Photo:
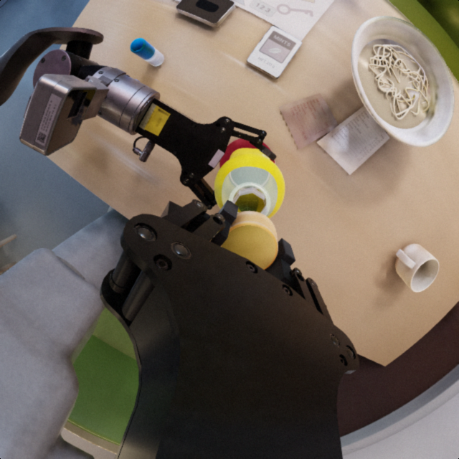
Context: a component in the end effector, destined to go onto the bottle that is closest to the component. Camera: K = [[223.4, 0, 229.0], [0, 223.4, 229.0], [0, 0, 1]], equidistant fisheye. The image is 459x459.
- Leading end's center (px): (249, 236)
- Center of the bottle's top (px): (249, 208)
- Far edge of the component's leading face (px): (248, 260)
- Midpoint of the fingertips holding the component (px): (250, 237)
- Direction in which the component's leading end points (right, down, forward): [0.09, -0.40, 0.91]
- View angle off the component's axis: 26 degrees
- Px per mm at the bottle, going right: 1.4
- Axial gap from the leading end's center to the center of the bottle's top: 32.6 mm
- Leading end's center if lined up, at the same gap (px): (249, 226)
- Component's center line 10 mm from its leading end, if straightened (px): (248, 244)
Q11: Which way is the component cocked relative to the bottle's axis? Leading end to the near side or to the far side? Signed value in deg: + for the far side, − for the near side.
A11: -1
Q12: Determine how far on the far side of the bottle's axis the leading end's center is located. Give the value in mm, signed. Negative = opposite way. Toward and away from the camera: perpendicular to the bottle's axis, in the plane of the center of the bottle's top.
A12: 6.1
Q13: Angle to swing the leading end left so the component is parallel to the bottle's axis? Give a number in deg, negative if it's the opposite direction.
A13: 1
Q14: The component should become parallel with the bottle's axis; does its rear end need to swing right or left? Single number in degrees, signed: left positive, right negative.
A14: -1
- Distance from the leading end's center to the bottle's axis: 6.1 mm
